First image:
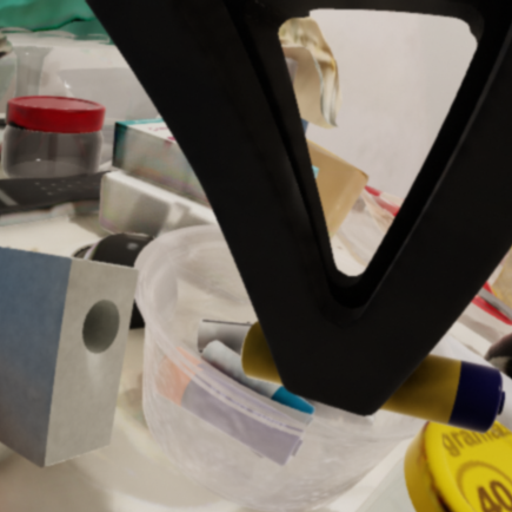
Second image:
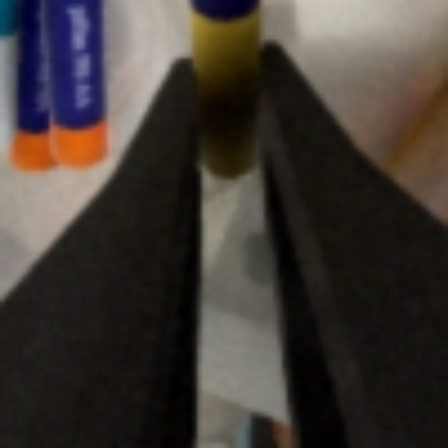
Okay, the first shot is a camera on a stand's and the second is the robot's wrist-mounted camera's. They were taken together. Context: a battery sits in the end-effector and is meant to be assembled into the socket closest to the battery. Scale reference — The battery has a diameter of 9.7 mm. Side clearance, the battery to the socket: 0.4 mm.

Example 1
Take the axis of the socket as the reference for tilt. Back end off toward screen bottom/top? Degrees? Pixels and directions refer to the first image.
Toward screen top, 3°

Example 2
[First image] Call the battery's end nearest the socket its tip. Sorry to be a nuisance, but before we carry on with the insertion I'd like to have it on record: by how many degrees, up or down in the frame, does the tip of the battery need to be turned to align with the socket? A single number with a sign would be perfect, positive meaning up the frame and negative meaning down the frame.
+3°

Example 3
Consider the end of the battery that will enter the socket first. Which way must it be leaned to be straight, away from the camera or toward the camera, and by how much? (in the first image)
Toward the camera, 2°

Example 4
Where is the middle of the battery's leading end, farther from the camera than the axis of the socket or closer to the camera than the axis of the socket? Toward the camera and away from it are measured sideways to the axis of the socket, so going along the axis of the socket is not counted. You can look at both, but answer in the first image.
Farther

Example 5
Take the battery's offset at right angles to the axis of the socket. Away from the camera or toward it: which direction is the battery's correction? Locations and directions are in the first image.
Toward the camera.

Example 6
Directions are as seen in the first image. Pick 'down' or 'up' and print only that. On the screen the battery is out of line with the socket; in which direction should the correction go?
down

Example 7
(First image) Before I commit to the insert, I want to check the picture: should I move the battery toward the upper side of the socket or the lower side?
Move it toward the lower side in the picture.

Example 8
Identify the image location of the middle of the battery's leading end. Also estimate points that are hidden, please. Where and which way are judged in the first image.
(251, 348)

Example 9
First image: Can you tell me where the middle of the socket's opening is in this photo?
(101, 326)

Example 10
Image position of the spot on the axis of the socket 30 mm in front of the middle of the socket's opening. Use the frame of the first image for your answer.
(245, 368)

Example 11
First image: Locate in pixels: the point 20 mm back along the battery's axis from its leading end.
(367, 373)

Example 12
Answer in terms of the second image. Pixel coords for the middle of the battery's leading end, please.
(229, 155)

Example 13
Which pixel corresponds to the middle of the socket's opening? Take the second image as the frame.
(266, 257)

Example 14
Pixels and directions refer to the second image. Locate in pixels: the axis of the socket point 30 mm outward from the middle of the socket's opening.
(268, 145)

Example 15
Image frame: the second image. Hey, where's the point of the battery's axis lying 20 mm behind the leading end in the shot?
(227, 68)

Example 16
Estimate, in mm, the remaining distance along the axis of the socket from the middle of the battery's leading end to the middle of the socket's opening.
28 mm

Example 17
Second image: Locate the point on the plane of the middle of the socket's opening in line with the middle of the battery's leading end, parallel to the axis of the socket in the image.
(232, 259)

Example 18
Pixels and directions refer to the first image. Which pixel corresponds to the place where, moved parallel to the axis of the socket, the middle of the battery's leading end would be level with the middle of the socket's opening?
(121, 314)

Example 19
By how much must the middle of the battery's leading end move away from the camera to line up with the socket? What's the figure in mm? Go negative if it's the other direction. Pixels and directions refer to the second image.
0

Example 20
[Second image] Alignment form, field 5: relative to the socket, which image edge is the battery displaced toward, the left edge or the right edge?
Left edge
